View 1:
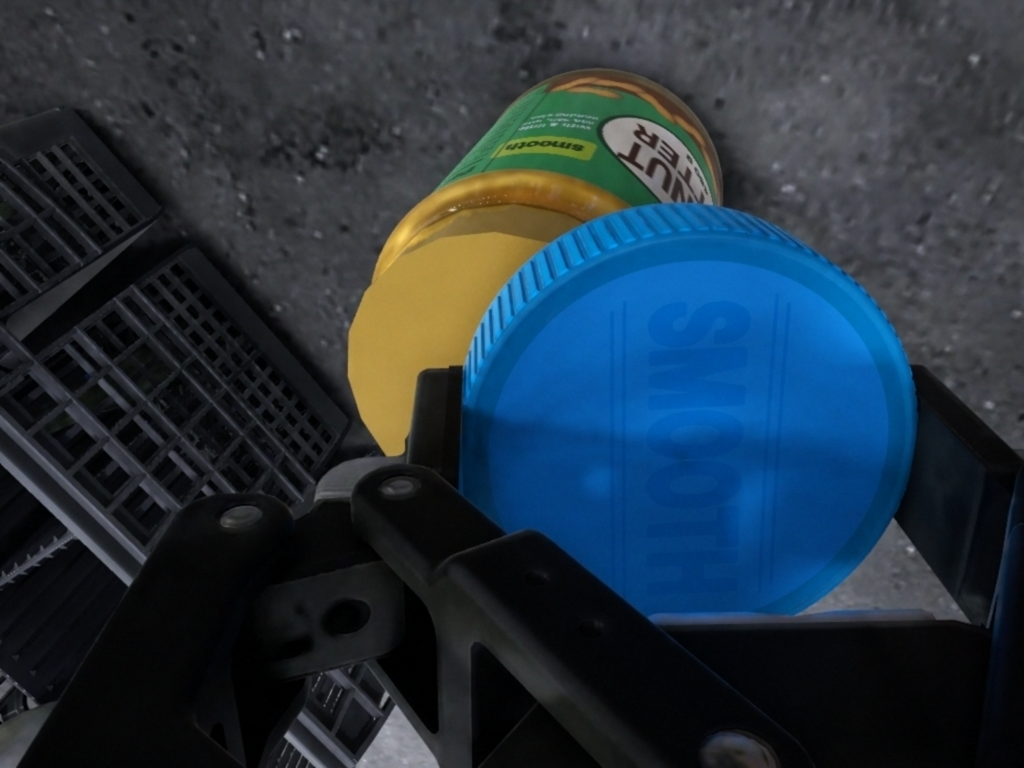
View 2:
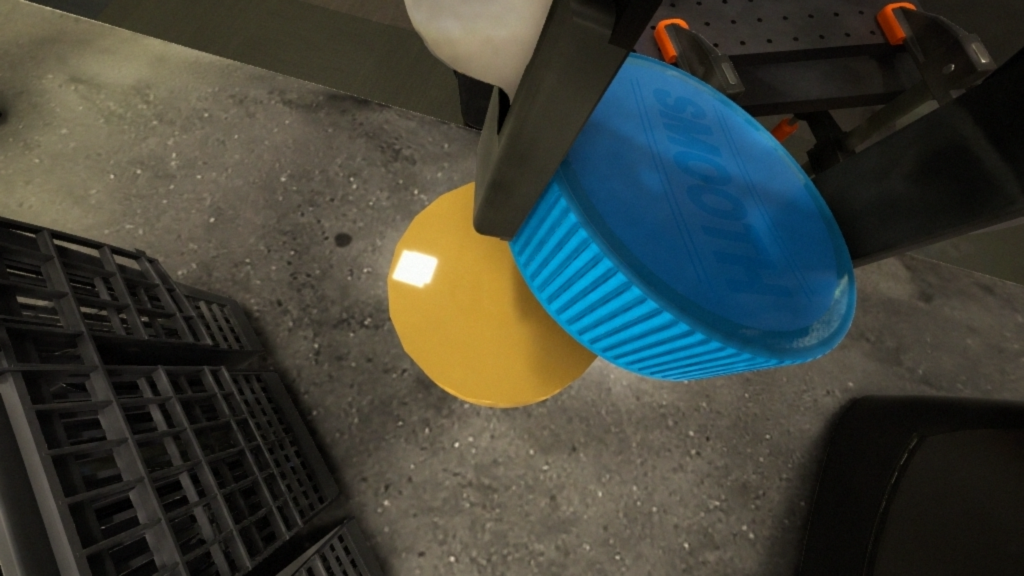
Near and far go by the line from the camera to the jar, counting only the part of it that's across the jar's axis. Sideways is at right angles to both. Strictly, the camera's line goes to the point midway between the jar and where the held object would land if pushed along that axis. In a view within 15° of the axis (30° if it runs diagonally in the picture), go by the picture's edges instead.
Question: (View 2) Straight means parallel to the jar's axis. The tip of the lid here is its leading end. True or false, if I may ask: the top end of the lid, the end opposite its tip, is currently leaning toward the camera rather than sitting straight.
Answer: False
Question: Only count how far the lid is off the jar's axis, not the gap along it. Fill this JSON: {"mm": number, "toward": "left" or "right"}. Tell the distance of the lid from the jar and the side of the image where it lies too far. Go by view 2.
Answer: {"mm": 23.4, "toward": "right"}
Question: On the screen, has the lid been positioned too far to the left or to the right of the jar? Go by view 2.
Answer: It has been positioned too far to the right.
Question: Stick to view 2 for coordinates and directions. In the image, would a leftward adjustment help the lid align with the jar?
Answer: Yes
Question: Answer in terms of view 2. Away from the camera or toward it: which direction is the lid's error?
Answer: Away from the camera.
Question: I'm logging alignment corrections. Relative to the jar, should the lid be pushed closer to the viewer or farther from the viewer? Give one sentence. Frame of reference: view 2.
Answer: It should be pushed closer to the viewer.
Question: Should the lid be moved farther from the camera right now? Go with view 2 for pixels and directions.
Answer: No
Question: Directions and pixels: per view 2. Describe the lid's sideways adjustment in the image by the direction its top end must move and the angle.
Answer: Left, 8°
